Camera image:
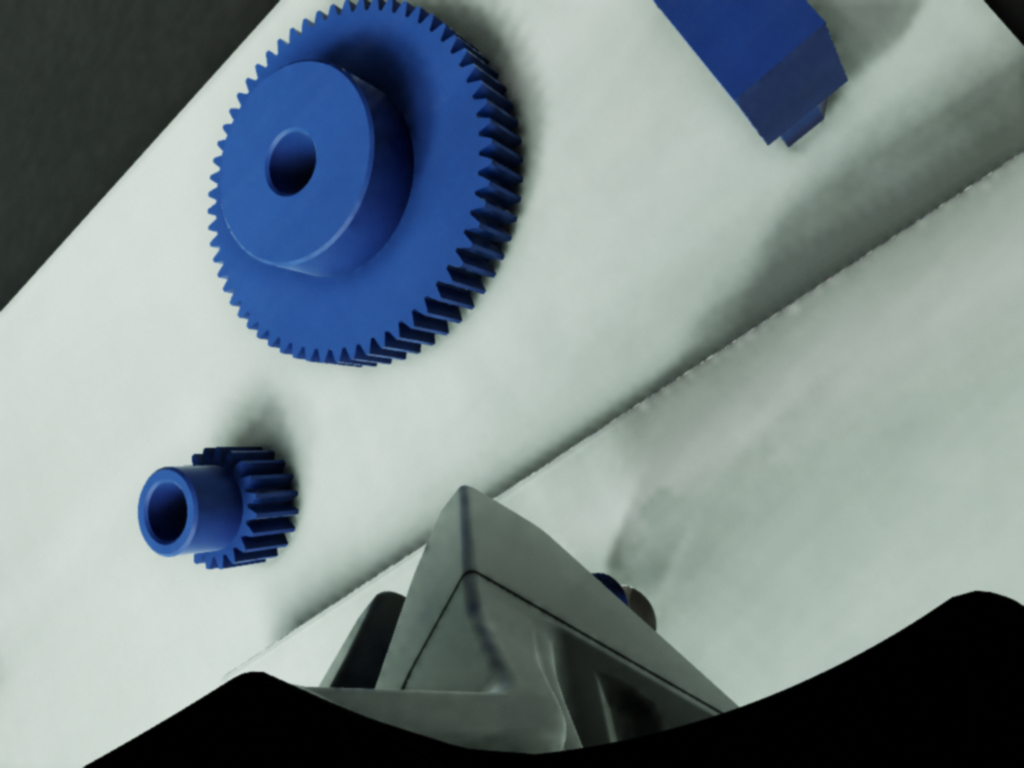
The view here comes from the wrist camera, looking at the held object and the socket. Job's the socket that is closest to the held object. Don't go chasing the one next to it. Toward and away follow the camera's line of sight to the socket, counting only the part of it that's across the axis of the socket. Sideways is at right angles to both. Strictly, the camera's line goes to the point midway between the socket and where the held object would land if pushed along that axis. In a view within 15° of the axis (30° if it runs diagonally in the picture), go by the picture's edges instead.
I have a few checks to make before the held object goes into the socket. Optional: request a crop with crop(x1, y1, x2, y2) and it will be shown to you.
crop(540, 490, 720, 670)
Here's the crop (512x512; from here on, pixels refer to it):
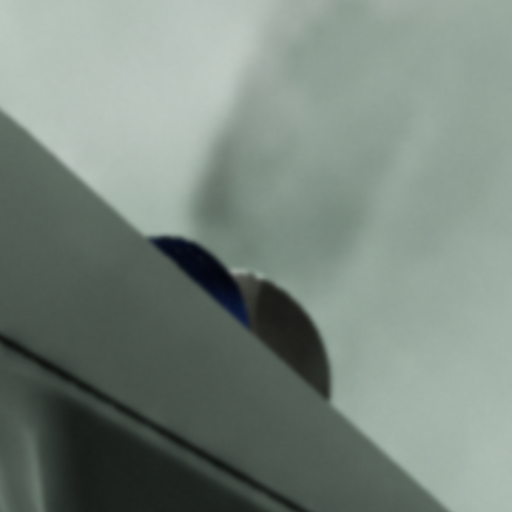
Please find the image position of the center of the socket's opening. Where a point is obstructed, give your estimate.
(234, 372)
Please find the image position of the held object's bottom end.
(171, 327)
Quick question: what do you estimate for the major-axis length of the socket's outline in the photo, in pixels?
206
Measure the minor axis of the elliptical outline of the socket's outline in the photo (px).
178
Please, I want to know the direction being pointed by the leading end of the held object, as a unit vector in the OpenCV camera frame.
[0.58, 0.16, 0.80]
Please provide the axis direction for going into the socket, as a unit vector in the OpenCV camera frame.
[0.49, 0.06, 0.87]
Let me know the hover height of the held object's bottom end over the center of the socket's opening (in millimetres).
5
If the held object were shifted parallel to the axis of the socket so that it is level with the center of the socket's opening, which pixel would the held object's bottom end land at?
(216, 309)
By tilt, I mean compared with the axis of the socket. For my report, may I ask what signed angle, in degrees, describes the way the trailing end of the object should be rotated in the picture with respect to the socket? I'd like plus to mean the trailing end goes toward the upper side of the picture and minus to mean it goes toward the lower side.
-8°
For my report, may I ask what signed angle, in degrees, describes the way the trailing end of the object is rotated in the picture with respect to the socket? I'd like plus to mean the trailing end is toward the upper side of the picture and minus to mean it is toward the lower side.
+8°
